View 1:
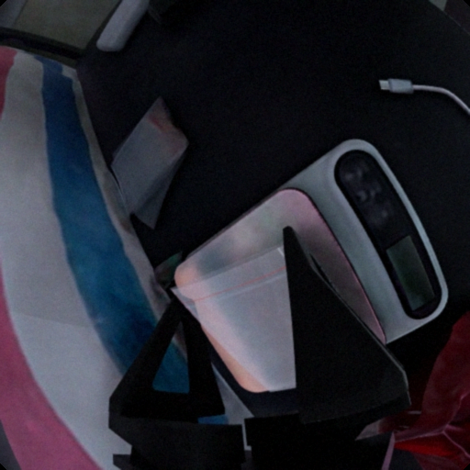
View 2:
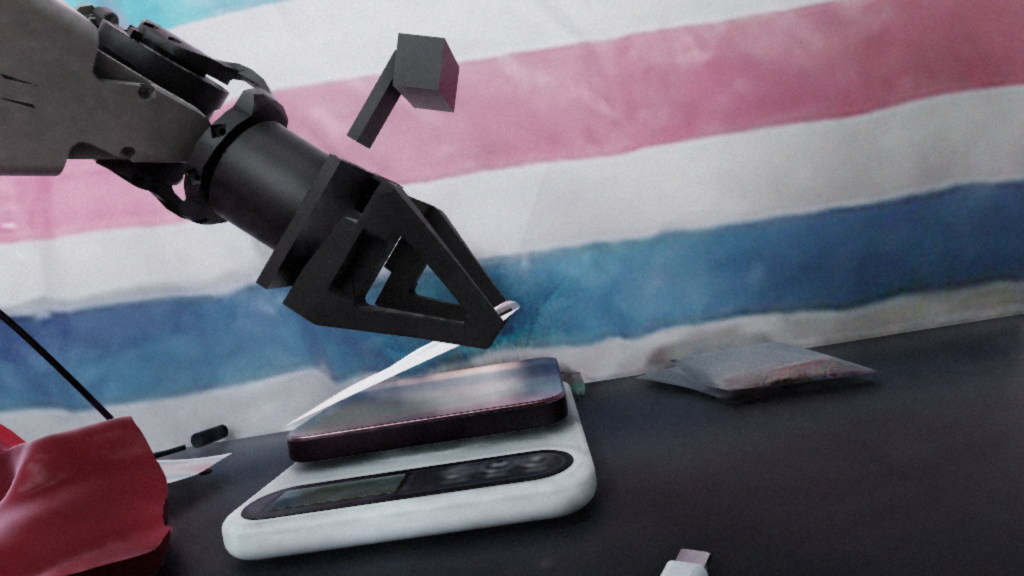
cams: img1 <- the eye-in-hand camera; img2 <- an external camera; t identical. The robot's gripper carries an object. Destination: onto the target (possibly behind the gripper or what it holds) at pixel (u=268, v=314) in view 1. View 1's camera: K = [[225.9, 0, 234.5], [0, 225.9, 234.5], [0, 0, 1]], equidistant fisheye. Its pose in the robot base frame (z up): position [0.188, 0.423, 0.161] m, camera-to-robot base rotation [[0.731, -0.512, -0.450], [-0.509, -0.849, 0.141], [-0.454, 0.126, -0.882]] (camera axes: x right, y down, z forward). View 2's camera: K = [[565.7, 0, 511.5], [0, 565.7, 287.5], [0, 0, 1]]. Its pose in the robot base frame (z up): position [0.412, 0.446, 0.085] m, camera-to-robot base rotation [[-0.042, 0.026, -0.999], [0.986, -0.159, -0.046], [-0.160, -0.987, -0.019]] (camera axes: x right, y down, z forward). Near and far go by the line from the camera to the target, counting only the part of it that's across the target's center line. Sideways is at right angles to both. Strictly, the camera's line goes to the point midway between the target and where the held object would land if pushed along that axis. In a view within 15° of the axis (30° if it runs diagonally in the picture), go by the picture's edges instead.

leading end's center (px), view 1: [277, 336]
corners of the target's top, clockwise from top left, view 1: [168, 271], [296, 177], [392, 352], [246, 395]
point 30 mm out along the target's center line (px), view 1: [251, 337]
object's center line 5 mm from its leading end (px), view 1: [275, 342]
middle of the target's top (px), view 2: [442, 389]
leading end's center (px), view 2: [416, 360]
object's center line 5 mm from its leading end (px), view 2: [412, 351]
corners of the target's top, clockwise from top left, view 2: [273, 441], [361, 384], [556, 354], [566, 396]
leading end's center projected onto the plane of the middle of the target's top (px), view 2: [422, 395]
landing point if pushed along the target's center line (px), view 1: [285, 321]
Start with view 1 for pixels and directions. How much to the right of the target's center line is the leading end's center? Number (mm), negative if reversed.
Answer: 12
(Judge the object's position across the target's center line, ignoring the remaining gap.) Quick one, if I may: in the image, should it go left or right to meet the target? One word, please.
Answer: left
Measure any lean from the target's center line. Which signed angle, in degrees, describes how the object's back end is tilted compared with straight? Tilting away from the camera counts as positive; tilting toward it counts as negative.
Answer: +8°
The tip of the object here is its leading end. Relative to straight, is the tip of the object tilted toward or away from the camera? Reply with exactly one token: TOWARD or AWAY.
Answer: TOWARD
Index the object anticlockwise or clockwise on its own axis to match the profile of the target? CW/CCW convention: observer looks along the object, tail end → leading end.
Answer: anticlockwise
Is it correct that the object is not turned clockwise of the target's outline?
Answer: No
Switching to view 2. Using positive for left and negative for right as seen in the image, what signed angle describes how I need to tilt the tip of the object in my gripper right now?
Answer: 16°
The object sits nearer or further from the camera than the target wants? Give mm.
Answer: Nearer, 6 mm.
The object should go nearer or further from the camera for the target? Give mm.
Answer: Further, 6 mm.
